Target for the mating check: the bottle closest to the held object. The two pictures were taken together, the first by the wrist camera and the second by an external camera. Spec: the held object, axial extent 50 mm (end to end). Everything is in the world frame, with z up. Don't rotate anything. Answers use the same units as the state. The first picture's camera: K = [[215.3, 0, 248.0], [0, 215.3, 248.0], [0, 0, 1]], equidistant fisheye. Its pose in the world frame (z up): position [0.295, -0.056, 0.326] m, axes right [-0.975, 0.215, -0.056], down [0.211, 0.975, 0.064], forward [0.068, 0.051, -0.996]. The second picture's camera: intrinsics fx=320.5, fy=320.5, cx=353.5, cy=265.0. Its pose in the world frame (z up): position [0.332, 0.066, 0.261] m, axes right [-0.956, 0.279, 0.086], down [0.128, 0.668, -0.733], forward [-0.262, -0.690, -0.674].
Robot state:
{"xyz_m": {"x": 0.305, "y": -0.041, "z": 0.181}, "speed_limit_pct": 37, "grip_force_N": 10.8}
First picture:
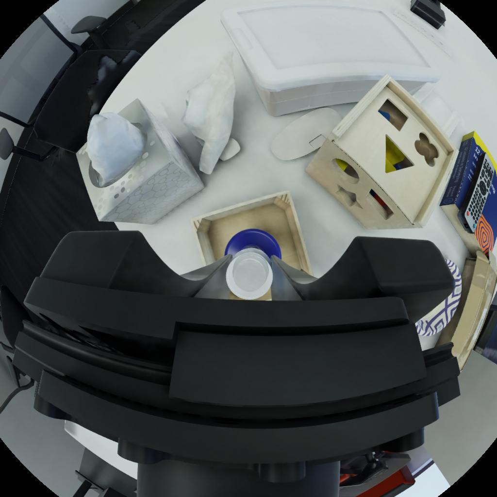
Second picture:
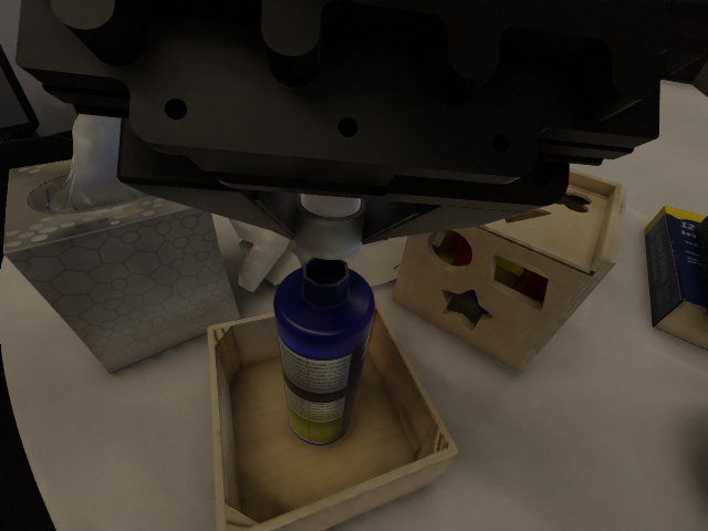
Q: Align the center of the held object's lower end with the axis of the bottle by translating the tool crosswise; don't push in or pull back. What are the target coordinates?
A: {"x": 0.305, "y": -0.044, "z": 0.181}
